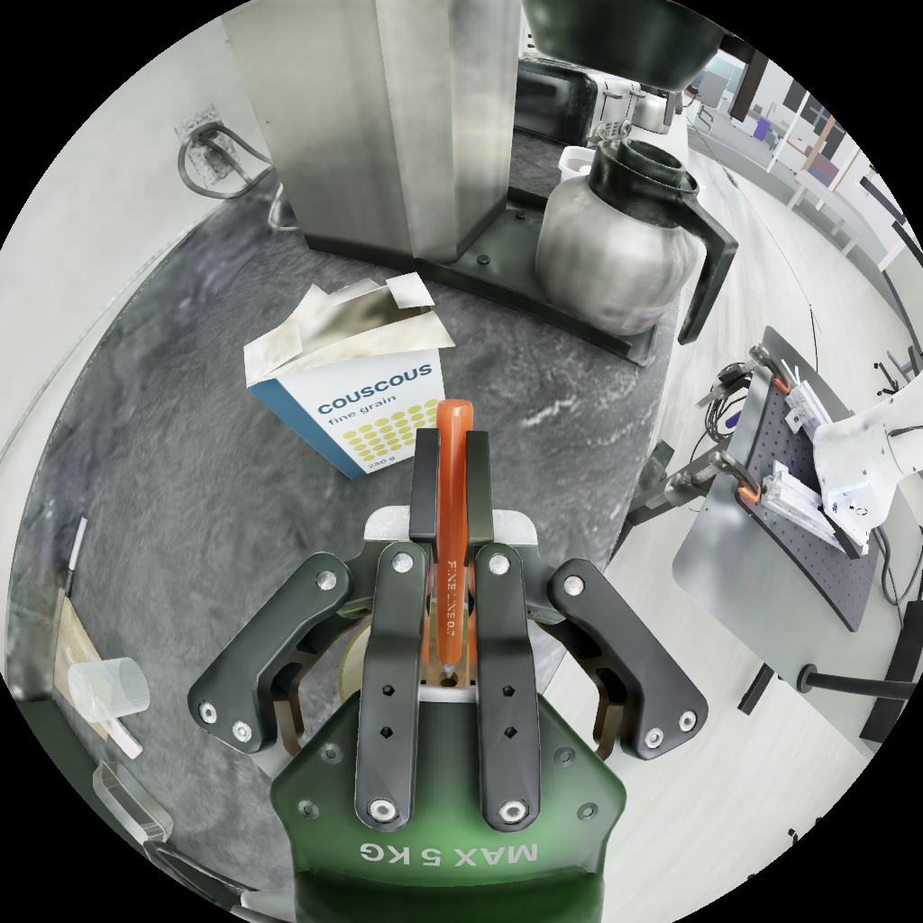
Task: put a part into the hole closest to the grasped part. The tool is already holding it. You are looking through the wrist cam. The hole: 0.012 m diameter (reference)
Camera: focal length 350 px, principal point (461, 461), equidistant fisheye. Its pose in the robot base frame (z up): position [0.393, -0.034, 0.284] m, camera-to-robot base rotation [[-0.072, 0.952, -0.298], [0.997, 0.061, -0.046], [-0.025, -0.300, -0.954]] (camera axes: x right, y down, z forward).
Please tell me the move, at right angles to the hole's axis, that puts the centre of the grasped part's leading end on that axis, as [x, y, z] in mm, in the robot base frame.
[-4.0, -0.8, -3.5]
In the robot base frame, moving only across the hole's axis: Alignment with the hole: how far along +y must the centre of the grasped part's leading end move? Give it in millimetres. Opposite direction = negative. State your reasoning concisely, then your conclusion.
Move right ≈ -0.3 mm, along [-0.07, 1.00, -0.06]
Move to the far side ≈ 5.4 mm, along [-0.75, -0.09, -0.66]
y: -0.3 × 1.0 + 5.4 × -0.09 = -0.8 mm
Answer: -0.8
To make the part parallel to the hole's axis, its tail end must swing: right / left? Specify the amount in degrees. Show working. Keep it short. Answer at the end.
Leading end at (448, 677)
50 mm back along its center line: (449, 620)
If it were straight, that would be at (449, 634)
The difference has a component of 0.7 px right
At about 2.25 px/mm, that's 0.7 / 2.25 = 0.3 mm
Its tail end leans asin(0.3 / 50) = 0° that way
Answer: 0 degrees
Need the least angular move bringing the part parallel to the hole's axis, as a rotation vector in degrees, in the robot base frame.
[0, 9, 0]
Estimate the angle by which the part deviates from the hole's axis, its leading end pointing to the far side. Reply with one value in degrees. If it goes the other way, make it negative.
-9
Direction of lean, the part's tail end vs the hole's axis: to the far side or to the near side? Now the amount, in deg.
Far side, 9 degrees
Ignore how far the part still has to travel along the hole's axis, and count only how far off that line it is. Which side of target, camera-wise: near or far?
Near.
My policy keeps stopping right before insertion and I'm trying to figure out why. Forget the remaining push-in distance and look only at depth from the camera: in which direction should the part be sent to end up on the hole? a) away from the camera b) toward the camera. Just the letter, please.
a
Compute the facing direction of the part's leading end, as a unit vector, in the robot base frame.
[0.77, 0.01, -0.64]
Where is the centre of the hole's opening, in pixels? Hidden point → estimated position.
(448, 679)
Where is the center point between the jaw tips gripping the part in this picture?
(453, 447)
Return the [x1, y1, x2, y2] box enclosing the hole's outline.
[438, 670, 458, 688]
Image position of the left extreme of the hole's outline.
(438, 679)
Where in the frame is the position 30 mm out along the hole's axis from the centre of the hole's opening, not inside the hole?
(448, 658)
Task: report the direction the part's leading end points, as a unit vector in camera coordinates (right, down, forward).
[-0.03, 0.93, 0.38]
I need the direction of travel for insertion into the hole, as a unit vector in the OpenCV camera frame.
[-0.03, 0.85, 0.52]
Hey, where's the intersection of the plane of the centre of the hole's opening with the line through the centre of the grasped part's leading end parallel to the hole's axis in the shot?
(448, 687)
